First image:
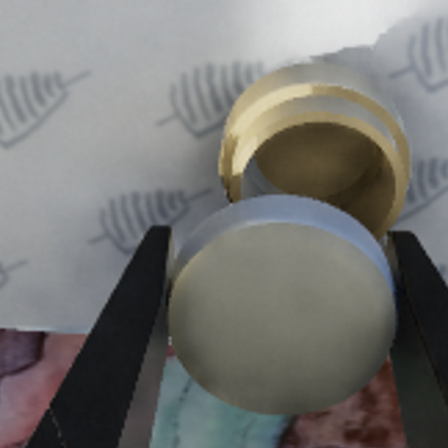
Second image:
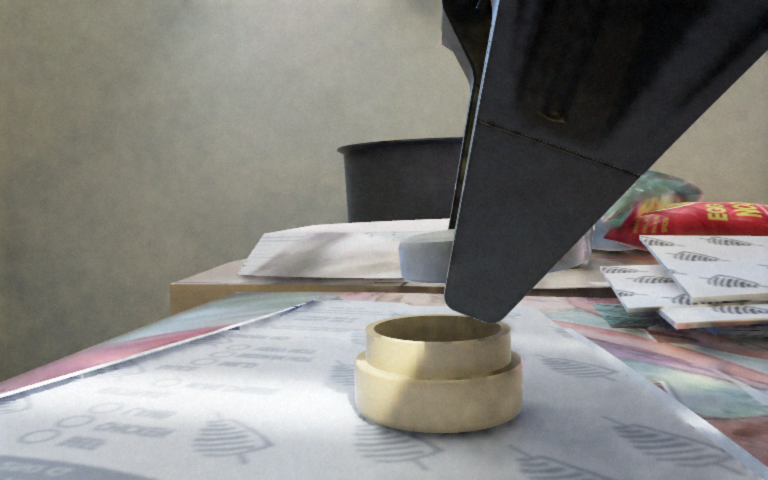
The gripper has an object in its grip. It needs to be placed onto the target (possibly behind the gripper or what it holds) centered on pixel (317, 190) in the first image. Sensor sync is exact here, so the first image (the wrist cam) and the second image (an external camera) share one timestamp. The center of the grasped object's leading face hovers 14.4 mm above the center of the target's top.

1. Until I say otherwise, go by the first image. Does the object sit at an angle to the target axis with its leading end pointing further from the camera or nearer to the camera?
Further
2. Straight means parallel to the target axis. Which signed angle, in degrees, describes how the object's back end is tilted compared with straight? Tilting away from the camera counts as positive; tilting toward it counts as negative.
-5°
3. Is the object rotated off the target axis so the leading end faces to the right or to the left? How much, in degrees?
1° left
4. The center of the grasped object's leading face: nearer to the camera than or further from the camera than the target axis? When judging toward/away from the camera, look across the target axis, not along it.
Further
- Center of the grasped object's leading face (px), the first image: (280, 292)
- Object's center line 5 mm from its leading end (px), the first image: (281, 311)
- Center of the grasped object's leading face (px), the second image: (490, 268)
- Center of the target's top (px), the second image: (437, 327)
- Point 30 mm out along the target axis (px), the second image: (435, 198)
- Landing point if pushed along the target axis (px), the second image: (491, 333)
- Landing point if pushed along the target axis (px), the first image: (279, 240)
